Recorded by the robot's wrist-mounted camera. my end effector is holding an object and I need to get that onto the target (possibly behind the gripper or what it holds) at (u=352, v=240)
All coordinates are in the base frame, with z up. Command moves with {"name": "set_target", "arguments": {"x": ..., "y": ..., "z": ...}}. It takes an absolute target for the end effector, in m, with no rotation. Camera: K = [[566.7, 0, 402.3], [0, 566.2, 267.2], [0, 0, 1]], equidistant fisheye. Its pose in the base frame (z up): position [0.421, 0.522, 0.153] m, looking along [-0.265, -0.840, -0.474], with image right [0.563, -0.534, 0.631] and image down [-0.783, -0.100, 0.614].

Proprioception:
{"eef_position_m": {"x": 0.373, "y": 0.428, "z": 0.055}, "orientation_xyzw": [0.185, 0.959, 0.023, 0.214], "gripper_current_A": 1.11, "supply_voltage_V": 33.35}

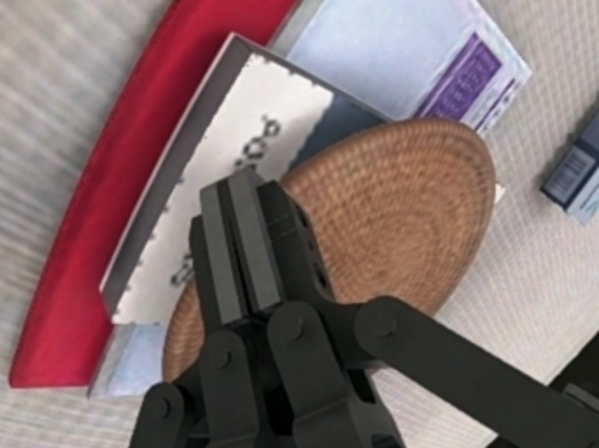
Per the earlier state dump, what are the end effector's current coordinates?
{"x": 0.373, "y": 0.428, "z": 0.055}
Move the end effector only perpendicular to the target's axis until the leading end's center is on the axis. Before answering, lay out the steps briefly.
Now at {"x": 0.373, "y": 0.428, "z": 0.055}
Move by {"x": 0.018, "y": 0.003, "z": 0.000}
x: 0.373 + 0.018 = 0.391
y: 0.428 + 0.003 = 0.431
z: 0.055 + 0.000 = 0.055
=> {"name": "set_target", "arguments": {"x": 0.391, "y": 0.431, "z": 0.055}}
